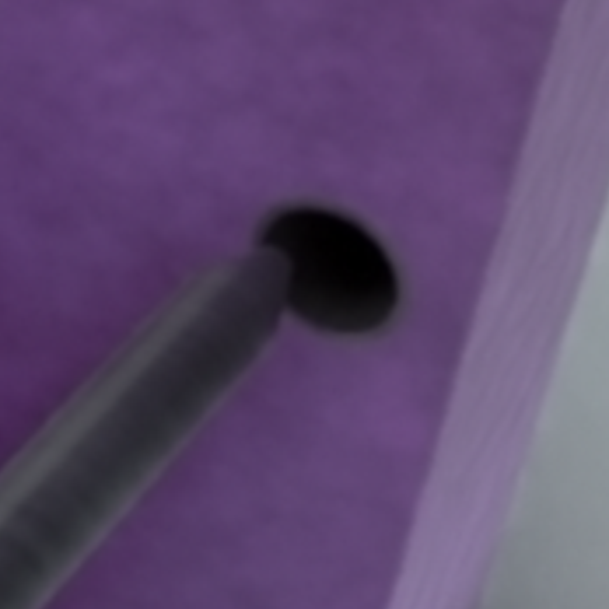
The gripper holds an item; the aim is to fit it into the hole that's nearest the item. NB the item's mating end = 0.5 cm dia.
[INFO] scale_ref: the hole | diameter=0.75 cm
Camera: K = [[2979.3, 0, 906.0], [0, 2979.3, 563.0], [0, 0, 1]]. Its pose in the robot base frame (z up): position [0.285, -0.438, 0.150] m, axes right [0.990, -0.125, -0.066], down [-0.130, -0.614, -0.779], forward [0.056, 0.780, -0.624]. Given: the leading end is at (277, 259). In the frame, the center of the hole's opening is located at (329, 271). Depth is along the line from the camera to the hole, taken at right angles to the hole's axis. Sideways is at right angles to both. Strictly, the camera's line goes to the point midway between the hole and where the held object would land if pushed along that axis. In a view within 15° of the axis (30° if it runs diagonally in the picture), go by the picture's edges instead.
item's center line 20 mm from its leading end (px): (70, 484)
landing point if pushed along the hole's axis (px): (310, 220)
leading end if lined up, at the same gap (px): (297, 311)
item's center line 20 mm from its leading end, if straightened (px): (75, 505)

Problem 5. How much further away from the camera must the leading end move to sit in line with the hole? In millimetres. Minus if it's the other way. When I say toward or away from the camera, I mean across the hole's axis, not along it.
2.0

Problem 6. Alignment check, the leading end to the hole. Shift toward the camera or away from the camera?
away

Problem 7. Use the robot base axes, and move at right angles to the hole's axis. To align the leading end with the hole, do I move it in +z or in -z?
-z

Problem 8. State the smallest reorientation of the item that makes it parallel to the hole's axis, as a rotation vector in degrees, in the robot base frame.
[3, -1, 0]

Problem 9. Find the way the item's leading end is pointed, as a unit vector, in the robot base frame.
[0.40, 0.91, -0.06]

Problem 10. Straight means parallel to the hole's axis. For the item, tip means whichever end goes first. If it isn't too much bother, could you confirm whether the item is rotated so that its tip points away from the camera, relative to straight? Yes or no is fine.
Yes

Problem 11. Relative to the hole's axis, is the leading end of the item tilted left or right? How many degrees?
right, 2.1°
